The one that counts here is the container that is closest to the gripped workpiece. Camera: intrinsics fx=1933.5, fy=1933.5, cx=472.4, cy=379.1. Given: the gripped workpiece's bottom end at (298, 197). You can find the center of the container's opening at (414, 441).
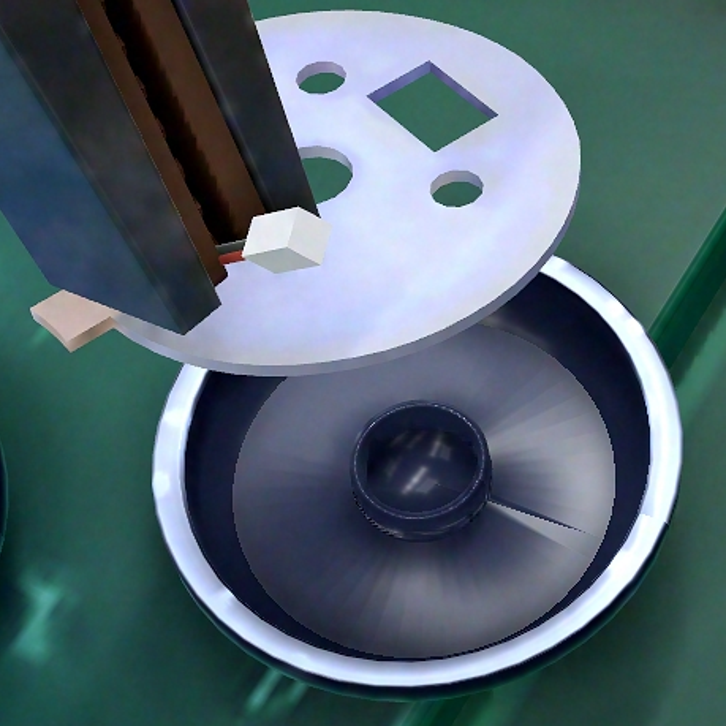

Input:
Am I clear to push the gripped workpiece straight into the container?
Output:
Not yet. Tilt the gripped workpiece's back end 3 deg left and 9 deg closer to the camera, pivoting on its leading end. Move the gripped workpiece 6.3 mm right and 1.6 mm closer to the camera. Then slide it straight in.

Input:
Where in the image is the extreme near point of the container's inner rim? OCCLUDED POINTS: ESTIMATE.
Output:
(467, 652)

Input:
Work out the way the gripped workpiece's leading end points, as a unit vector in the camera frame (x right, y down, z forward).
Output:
[0.07, 0.65, 0.75]

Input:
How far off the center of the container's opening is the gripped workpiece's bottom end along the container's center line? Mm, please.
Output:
51.0 mm

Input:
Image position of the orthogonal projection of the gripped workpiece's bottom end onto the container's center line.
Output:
(361, 195)

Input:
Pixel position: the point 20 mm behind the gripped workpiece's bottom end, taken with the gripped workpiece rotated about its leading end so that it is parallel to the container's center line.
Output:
(265, 69)

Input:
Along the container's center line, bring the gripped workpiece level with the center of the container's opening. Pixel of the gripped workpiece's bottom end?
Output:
(363, 442)
